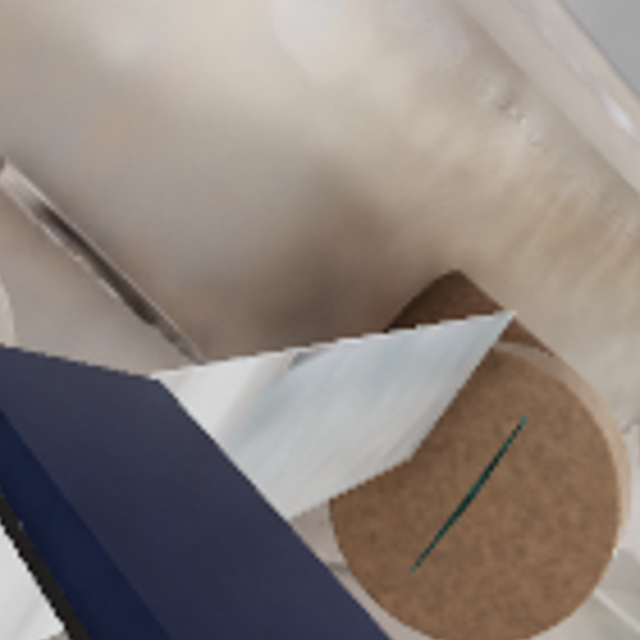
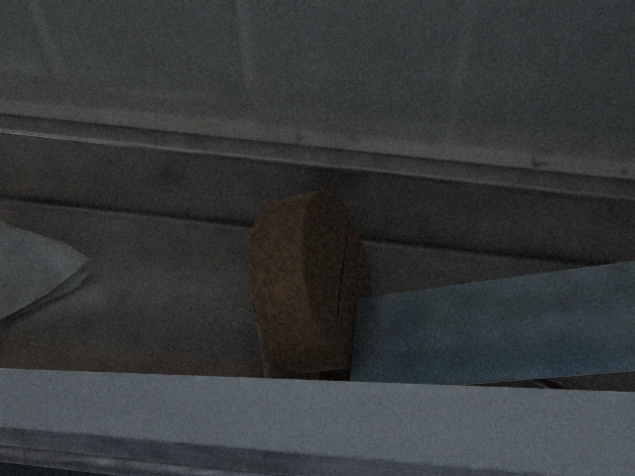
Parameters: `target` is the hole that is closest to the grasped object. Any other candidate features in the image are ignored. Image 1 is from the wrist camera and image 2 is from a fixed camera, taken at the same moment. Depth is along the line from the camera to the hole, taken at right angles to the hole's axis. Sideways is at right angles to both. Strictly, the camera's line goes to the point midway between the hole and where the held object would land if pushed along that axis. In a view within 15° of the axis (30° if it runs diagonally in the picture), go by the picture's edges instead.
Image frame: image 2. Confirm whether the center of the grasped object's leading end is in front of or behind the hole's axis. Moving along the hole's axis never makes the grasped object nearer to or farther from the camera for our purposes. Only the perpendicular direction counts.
behind
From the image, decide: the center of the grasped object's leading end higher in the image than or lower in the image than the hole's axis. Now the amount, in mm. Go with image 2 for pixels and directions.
lower, 30 mm
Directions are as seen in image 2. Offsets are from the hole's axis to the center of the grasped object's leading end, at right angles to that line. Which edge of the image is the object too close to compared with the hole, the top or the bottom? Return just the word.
bottom
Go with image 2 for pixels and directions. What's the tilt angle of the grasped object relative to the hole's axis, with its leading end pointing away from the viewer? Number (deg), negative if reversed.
-1
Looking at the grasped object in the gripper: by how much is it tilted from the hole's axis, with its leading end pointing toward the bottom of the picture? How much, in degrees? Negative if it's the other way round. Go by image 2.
-1
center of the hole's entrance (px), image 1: (469, 497)
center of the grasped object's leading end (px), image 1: (461, 385)
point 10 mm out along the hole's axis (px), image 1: (459, 505)
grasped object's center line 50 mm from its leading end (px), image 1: (403, 406)
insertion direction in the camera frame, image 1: [0.27, -0.04, 0.96]
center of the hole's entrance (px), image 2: (341, 277)
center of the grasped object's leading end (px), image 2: (353, 343)
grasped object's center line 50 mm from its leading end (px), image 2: (464, 331)
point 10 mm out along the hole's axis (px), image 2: (362, 274)
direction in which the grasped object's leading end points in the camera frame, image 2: [-0.91, 0.16, 0.37]
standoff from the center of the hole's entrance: 0 mm
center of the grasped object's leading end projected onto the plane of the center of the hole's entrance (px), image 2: (353, 343)
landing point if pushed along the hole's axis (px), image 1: (461, 385)
